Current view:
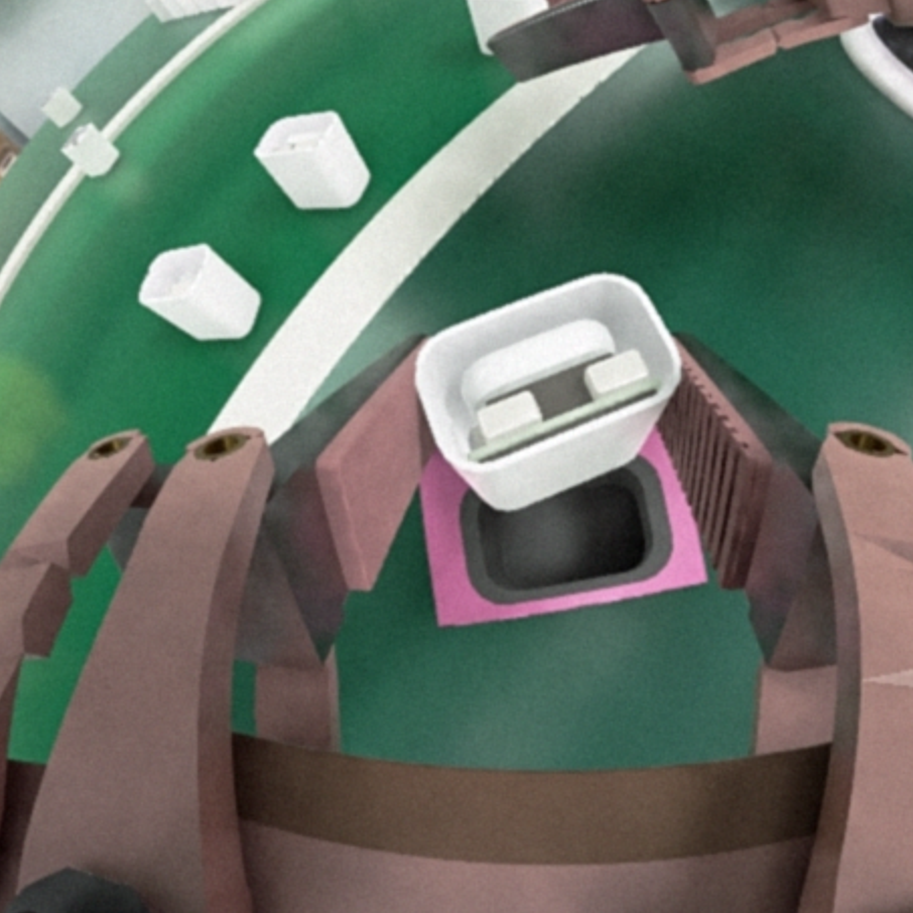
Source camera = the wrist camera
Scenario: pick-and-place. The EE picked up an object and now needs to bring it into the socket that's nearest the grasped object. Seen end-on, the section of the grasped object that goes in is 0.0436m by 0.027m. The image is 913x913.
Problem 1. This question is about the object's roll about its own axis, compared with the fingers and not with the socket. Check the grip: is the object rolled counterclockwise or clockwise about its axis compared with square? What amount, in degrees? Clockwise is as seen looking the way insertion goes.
counterclockwise, 23°

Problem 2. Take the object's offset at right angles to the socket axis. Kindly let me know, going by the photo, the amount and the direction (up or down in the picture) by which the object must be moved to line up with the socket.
Down, 21.0 mm

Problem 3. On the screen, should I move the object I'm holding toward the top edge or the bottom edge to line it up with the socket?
bottom

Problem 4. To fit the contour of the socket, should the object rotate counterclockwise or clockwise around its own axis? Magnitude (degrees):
clockwise, 13°

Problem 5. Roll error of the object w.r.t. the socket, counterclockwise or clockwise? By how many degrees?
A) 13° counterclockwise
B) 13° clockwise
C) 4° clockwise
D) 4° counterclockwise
A

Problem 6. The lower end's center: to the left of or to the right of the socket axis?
left

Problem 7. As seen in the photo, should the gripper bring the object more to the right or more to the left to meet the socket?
It should bring it more to the right.

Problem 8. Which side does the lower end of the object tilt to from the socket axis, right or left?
left
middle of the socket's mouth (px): (563, 528)
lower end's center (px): (551, 440)
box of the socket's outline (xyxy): [477, 466, 653, 590]
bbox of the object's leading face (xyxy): [465, 374, 638, 511]
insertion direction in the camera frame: [0.10, 0.24, 0.97]
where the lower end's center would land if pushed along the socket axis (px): (556, 451)
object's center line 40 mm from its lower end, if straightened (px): (528, 382)
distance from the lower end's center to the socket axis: 21.1 mm
